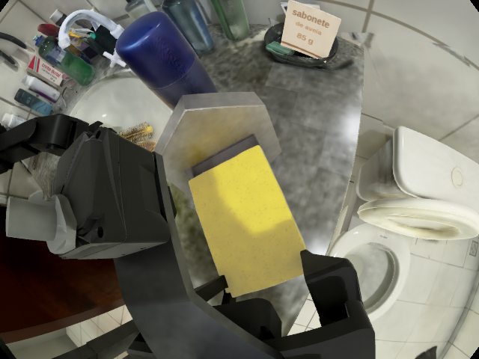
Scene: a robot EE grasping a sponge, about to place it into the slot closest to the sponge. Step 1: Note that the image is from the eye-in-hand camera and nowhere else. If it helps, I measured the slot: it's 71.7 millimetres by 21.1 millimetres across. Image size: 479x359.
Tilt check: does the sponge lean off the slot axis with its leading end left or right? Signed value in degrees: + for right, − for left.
-1

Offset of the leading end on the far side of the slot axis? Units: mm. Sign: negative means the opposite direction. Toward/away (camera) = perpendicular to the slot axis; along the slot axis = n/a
+2

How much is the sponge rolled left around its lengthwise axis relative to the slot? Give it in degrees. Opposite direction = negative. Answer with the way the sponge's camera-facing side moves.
+4

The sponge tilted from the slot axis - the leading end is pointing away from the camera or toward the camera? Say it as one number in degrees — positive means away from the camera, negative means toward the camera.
-17

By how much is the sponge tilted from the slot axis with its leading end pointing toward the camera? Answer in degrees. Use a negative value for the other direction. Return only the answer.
+17

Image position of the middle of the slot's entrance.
(222, 158)

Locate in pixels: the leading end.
(225, 165)

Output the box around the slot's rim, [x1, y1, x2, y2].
[182, 132, 261, 182]

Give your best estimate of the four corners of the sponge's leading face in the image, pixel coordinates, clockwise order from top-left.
(186, 180), (258, 142), (263, 151), (198, 184)

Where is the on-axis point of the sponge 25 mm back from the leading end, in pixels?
(234, 191)

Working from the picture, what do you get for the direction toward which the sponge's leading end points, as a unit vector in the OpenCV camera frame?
[-0.35, -0.88, 0.33]

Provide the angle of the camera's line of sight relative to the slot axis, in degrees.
46°

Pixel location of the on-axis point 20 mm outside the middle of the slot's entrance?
(228, 175)

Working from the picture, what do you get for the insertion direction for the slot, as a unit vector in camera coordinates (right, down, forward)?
[-0.30, -0.74, 0.60]

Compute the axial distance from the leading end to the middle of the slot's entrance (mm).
7 mm

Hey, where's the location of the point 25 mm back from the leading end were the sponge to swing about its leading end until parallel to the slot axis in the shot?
(233, 187)

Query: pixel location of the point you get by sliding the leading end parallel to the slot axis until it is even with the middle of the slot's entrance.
(223, 159)

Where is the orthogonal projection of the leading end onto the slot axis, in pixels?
(224, 164)
